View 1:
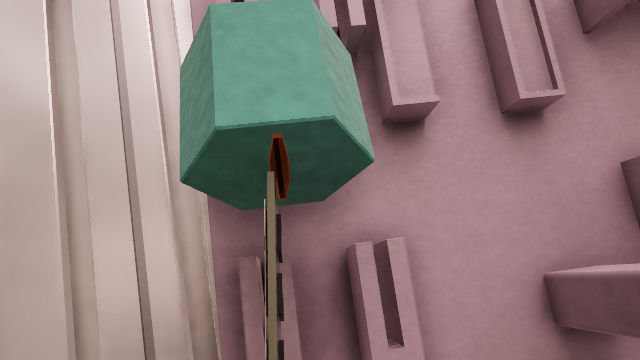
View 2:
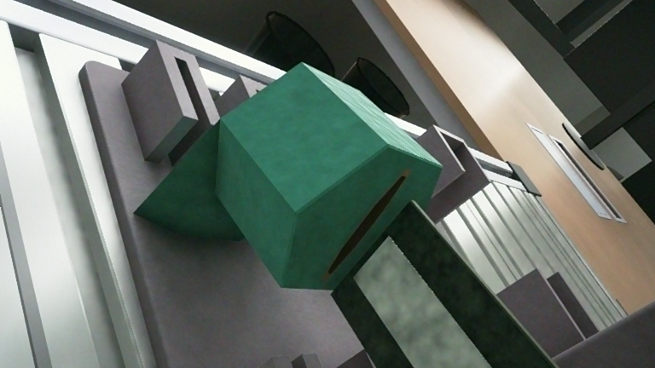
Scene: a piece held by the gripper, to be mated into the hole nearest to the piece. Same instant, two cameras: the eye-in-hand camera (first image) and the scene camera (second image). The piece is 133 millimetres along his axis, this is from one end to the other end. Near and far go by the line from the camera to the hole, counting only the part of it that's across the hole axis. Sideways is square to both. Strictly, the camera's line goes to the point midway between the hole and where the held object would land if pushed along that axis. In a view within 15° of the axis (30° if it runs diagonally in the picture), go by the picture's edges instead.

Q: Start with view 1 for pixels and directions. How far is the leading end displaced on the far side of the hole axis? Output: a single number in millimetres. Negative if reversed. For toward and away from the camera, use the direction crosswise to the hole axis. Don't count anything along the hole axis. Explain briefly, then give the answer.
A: View 1: leading end at (273, 198), hole at (280, 172)
View 2: leading end at (370, 249), hole at (364, 226)
Let g be the gap along the axis, d the offset away from view 1's camera, and s the offset to the right in view 1
s ≈ -2.3 mm
In view 1 it looks 6.6 mm out along the axis: 0.88 g + 0.48 d + 0.01 s = 6.6
In view 2 it looks -2.4 mm across the axis (right is positive): -0.93 d + 0.36 s = -2.4
Solving: g = 6.6 mm, d = 1.7 mm
Answer: +1.7
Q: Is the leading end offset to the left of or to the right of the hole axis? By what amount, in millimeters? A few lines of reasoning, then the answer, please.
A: Leading end at (273, 198), hole at (280, 172)
Gap along the axis ≈ 6.6 mm
Pushed straight in, it lands at (271, 176)
Its miss has a component of 9.1 px to the left
Scale that way ≈ 3.88 px/mm
Offset = 9.1 / 3.88 = 2.3 mm
Answer: 2.3 mm left
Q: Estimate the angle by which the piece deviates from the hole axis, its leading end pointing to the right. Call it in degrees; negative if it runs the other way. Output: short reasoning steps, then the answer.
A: Leading end at (273, 198)
30 mm back along its center line: (275, 322)
If it were straight, that would be at (287, 320)
The difference has a component of 11.5 px to the left
At about 4.51 px/mm, that's 11.5 / 4.51 = 2.5 mm
Its rear end leans asin(2.5 / 30) = 5° that way, so its leading end points to the right
Answer: +5
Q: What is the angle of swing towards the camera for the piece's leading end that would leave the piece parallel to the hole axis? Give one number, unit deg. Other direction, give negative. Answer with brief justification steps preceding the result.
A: Leading end at (273, 198)
30 mm back along its center line: (275, 322)
If it were straight, that would be at (287, 320)
The difference has a component of 0.9 px further from the camera
At about 0.76 px/mm, that's 0.9 / 0.76 = 1.2 mm
Its rear end leans asin(1.2 / 30) = 2° that way, so its leading end points nearer to the camera
Answer: -2
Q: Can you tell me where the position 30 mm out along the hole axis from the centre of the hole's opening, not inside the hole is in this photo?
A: (293, 287)
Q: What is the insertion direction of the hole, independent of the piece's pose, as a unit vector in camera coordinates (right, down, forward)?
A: [-0.15, -0.88, 0.45]
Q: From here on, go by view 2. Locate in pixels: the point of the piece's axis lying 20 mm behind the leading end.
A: (418, 313)
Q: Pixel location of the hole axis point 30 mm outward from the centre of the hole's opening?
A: (444, 317)
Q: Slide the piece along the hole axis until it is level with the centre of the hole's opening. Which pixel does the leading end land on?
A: (355, 230)
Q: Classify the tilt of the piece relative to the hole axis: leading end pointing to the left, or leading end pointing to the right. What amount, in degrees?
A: 4° right
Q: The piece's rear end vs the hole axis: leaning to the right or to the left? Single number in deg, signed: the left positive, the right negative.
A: +4
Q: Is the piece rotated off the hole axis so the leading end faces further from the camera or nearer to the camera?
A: Further
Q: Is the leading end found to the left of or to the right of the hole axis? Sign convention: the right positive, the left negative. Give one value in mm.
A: -2.4
